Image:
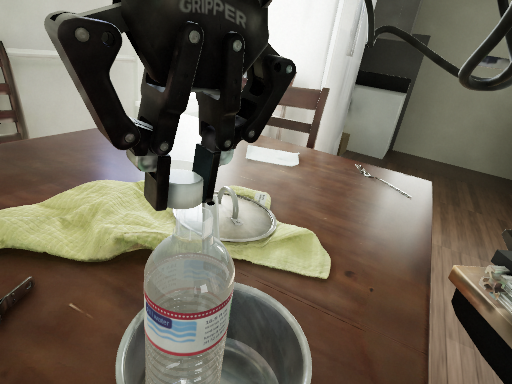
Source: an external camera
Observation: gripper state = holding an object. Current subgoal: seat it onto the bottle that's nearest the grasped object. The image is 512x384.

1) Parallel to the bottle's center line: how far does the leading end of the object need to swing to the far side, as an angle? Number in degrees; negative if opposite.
+2.6
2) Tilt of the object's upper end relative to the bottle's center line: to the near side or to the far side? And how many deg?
2.6 deg to the far side
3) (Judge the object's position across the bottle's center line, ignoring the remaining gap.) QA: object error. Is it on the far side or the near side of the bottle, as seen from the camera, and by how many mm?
Far side, 8.0 mm
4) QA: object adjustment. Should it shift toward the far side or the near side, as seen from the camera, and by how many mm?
Near side, 8.0 mm
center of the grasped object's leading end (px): (179, 199)
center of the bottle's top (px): (194, 214)
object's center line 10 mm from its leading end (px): (180, 185)
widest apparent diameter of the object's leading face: 46 px
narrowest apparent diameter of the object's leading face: 19 px
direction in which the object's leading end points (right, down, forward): [-0.15, 0.92, 0.37]
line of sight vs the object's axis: 65.2 deg
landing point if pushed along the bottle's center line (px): (179, 207)
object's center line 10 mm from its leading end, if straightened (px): (180, 186)
